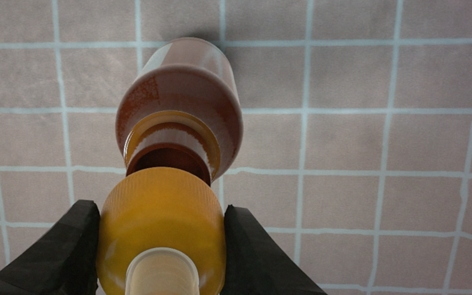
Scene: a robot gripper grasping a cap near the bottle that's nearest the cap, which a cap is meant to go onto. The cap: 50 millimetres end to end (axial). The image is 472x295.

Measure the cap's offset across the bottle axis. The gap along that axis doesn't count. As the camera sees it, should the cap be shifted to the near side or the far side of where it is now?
the near side

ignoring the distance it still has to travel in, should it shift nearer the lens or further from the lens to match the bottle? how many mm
nearer the lens, 5.3 mm

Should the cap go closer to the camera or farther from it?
Closer

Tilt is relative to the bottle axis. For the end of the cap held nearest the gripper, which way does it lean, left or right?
right

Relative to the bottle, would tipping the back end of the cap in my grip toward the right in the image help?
No

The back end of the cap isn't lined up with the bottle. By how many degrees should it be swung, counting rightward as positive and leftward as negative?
-5°
